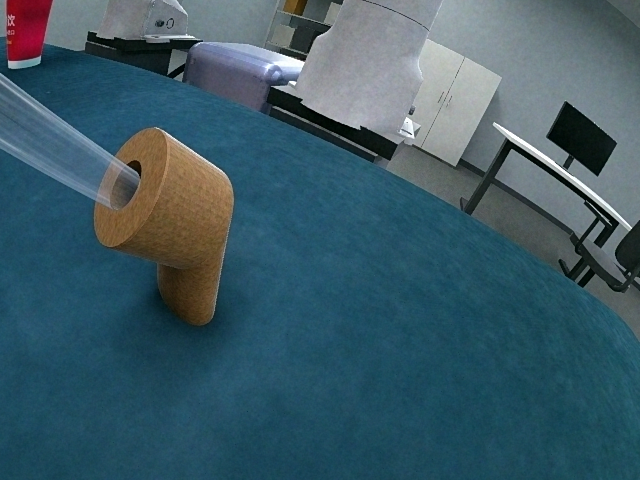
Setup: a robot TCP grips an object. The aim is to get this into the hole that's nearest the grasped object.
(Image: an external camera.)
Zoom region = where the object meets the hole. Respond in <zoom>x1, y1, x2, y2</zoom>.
<zoom>0, 50, 230, 280</zoom>
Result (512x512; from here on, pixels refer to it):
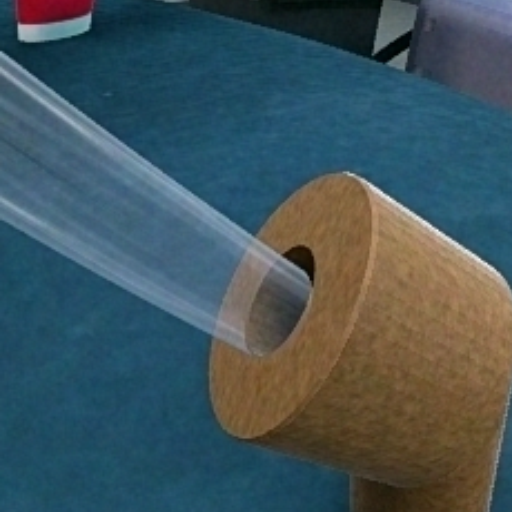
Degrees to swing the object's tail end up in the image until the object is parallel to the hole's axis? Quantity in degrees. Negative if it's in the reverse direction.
-4
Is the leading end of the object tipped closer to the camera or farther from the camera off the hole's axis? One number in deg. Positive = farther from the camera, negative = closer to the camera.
10
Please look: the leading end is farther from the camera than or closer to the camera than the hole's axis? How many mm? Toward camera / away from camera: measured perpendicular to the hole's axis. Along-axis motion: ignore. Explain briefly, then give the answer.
Leading end at (276, 312), hole at (279, 299)
Gap along the axis ≈ 3.7 mm
Pushed straight in, it lands at (301, 324)
Its miss has a component of 30.6 px closer to the camera
Scale that way ≈ 3.79 px/mm
Offset = 30.6 / 3.79 = 8.1 mm
Answer: closer, 8.1 mm
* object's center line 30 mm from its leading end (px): (63, 179)
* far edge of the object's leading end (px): (253, 300)
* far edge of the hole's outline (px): (257, 289)
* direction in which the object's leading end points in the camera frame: [0.21, 0.27, 0.94]
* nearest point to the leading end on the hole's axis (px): (256, 288)
